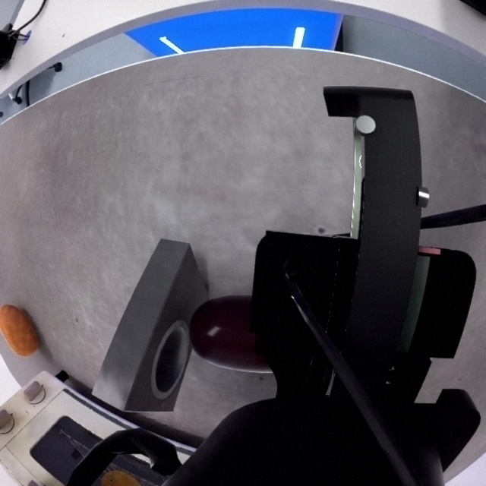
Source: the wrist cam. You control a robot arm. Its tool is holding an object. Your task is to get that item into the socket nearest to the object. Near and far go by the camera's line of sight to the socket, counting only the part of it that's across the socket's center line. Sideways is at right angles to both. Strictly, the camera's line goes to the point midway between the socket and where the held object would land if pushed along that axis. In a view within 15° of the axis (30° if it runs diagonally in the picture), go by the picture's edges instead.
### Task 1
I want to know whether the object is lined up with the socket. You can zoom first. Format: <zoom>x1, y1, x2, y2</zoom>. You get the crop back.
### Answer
<zoom>60, 230, 280, 450</zoom>
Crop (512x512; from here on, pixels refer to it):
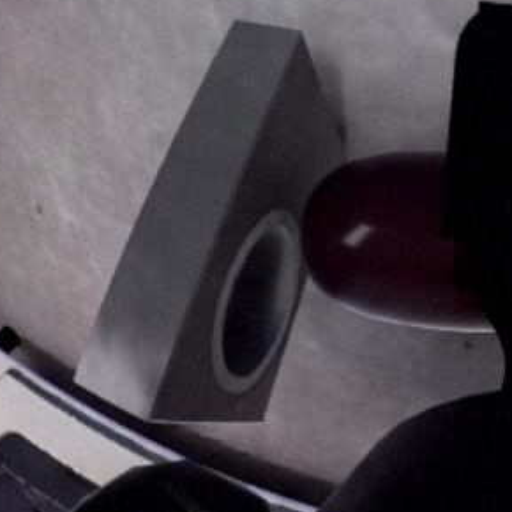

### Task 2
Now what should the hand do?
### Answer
Swing the object's tail end 5° down in the image, pivoting on its leading end. Shift the object 22.0 mm down in the image and 2.8 mm closer to the camera. Then push it straight in.
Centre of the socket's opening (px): (262, 303)
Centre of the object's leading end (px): (304, 224)
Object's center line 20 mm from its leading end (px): (382, 236)
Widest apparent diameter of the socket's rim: 157 px
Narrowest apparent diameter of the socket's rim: 59 px
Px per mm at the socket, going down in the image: 4.0
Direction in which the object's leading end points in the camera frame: [-0.99, -0.08, 0.14]
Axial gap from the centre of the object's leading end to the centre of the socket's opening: 4.1 mm
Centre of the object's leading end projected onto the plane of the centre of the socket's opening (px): (288, 220)
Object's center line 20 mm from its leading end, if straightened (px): (381, 243)
